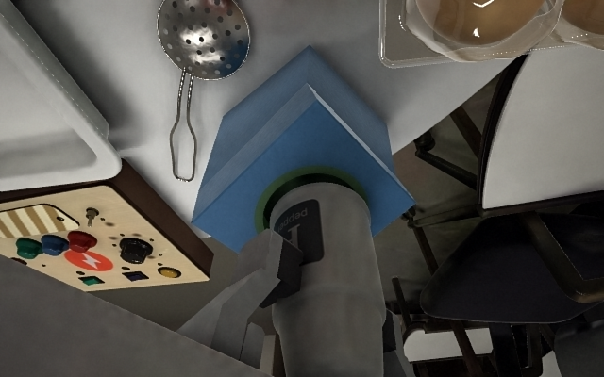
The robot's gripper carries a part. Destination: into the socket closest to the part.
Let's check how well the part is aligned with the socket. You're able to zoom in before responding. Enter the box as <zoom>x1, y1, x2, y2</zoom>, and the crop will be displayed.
<zoom>210, 97, 490, 377</zoom>
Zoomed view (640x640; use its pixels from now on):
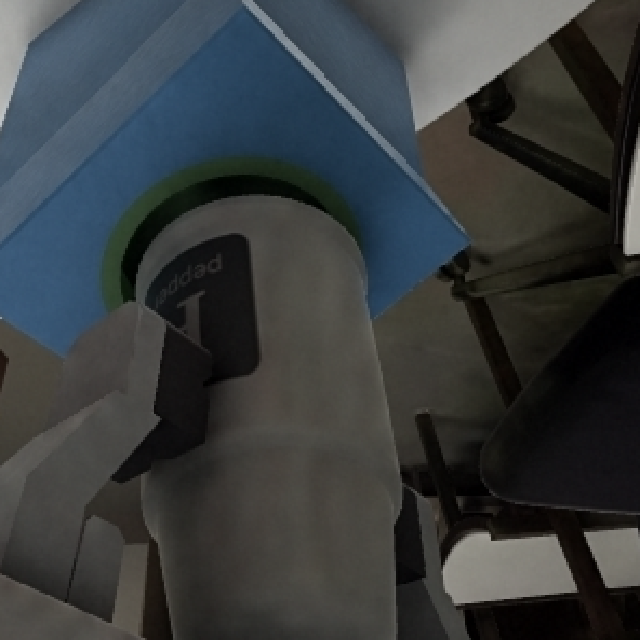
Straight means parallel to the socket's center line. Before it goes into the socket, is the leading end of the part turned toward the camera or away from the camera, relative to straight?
toward
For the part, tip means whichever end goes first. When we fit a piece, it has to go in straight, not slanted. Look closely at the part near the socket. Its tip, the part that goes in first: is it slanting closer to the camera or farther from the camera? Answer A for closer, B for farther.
A
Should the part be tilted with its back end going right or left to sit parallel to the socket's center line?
Right
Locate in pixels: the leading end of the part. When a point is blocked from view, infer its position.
(250, 286)
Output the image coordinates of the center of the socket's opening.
(234, 275)
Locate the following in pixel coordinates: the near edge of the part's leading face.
(223, 196)
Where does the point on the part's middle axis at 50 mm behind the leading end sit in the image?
(272, 509)
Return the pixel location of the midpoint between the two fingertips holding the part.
(263, 414)
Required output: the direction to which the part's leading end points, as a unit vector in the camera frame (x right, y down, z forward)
[-0.02, -0.59, 0.81]
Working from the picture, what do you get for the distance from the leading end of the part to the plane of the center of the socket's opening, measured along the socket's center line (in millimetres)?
5.1 mm
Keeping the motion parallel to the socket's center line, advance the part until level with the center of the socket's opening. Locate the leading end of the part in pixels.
(246, 272)
